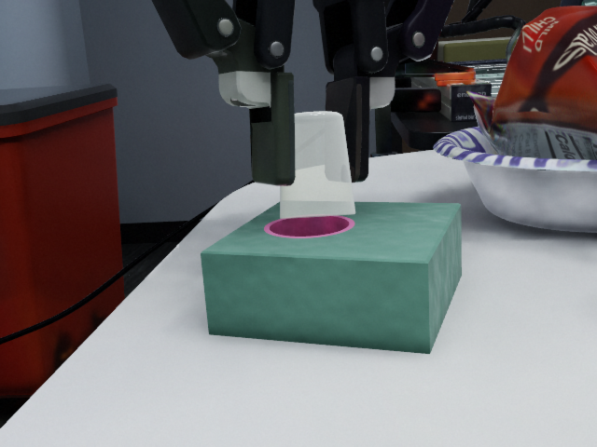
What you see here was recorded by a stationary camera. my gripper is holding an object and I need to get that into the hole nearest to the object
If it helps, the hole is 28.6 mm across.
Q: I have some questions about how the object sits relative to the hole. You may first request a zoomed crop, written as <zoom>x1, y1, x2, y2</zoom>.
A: <zoom>250, 110, 430, 290</zoom>
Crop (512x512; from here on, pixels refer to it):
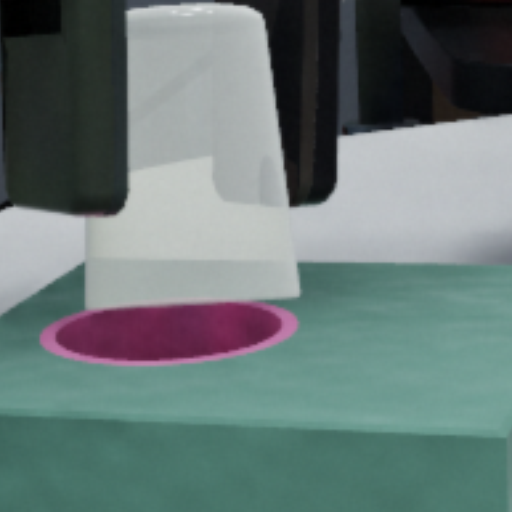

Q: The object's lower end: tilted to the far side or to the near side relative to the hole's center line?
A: near side

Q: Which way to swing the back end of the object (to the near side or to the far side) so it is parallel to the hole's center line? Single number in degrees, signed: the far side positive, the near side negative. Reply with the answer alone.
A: -13

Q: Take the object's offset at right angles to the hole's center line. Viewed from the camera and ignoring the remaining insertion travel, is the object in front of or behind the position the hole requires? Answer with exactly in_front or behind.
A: in_front

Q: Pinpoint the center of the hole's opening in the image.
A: [168, 329]

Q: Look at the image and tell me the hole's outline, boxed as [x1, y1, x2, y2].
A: [55, 301, 282, 360]

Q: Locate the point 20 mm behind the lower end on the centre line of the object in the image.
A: [183, 142]

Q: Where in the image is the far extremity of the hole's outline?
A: [167, 301]

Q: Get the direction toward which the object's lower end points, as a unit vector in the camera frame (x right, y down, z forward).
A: [0.06, 1.00, 0.02]

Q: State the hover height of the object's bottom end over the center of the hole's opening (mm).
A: 3.8

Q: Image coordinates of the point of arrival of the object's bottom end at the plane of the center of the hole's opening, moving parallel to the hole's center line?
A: [194, 333]
